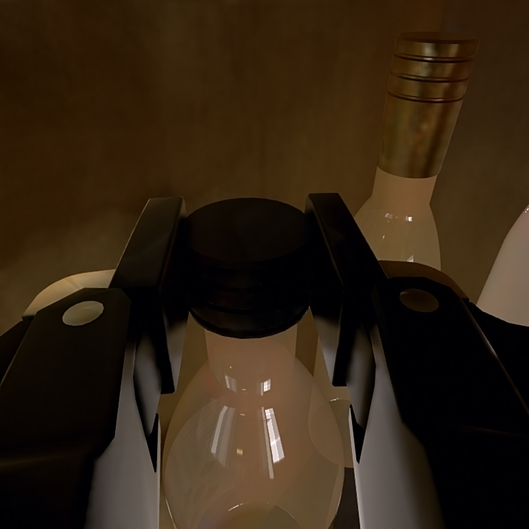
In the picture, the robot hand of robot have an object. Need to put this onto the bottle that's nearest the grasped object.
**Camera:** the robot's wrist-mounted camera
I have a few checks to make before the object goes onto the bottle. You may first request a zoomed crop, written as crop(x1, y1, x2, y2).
crop(100, 190, 350, 440)
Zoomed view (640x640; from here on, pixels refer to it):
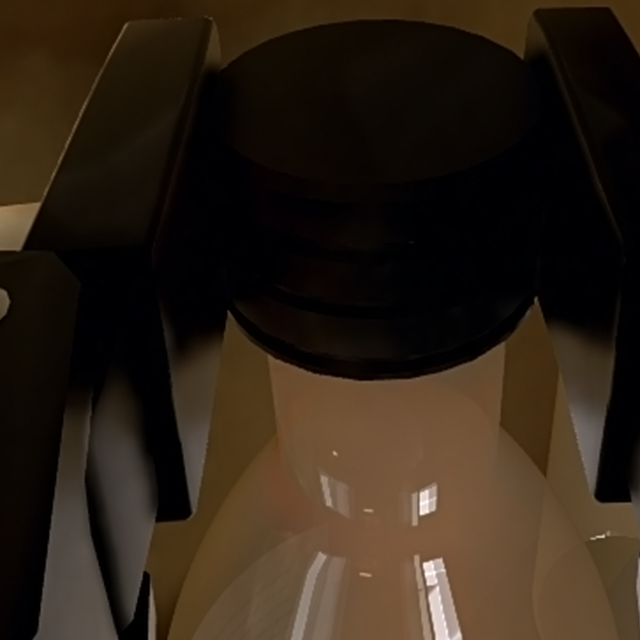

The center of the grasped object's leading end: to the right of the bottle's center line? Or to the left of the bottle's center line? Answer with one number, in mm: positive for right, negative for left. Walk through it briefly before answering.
Lower end at [381, 267], bottle at [386, 341]
Gap along the axis ≈ 14.3 mm
Pushed straight on, it lands at [384, 374]
Its miss has a component of 3.6 px left
Scale that way ≈ 9.62 px/mm
Offset = 3.6 / 9.62 = 0.4 mm
So: -0.4

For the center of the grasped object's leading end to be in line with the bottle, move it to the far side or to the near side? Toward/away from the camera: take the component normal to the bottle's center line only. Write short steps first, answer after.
Lower end at [381, 267], bottle at [386, 341]
Gap along the axis ≈ 14.3 mm
Pushed straight on, it lands at [384, 374]
Its miss has a component of 33.2 px to the near side
Scale that way ≈ 6.95 px/mm
Offset = 33.2 / 6.95 = 4.8 mm
So: Far side

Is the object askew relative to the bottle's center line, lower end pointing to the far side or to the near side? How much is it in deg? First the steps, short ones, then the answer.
If it were straight, the object would be seen about 50° from end-on
It's seen about 51° from end-on
Its tail end leans 51 - 50 = 1° to the far side, so its lower end points to the near side
So: Near side, 1°
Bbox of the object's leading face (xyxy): [221, 179, 540, 382]
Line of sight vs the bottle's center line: 45°
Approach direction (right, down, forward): [-0.01, 0.81, 0.59]
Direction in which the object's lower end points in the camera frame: [0.00, 0.82, 0.57]
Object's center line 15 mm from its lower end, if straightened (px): [378, 132]
